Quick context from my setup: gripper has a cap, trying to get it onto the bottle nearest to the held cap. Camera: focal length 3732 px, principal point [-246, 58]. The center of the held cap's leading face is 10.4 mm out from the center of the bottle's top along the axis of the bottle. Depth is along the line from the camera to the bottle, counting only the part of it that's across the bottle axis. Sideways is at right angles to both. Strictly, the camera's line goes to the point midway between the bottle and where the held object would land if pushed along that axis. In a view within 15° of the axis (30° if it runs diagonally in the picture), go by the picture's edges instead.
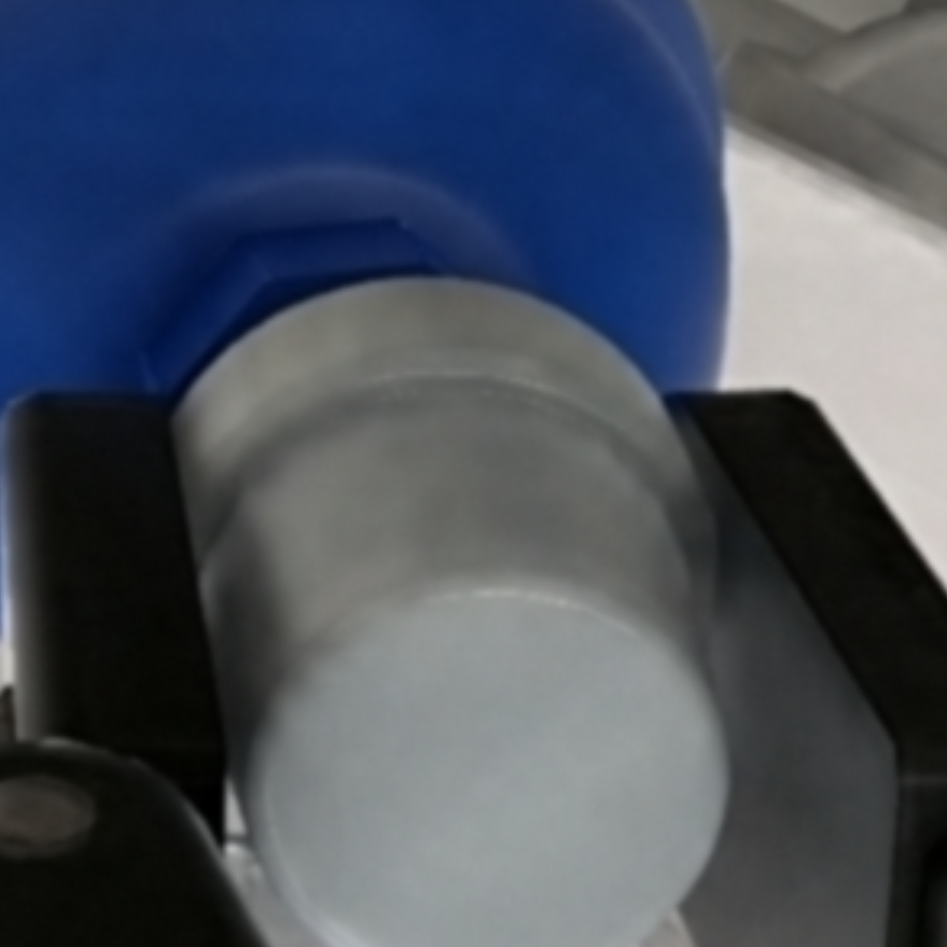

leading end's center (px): [412, 527]
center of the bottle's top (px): [362, 454]
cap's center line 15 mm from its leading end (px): [455, 689]
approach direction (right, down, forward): [-0.04, -0.22, 0.97]
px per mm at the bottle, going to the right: 20.9
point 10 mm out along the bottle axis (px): [405, 526]
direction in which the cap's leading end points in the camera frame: [0.05, -0.33, 0.94]
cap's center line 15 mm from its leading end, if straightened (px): [488, 652]
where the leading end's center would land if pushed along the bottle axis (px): [367, 452]

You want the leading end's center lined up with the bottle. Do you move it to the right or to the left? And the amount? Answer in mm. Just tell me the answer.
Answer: 0.2 mm left

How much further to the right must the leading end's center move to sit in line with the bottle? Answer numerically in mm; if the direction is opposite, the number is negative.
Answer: -0.2

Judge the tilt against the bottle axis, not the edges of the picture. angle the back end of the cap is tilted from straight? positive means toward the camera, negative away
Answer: -3°

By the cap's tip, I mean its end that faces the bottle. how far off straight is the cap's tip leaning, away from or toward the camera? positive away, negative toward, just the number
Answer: -3°

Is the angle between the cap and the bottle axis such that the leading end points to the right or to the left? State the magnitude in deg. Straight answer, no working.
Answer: 7° right
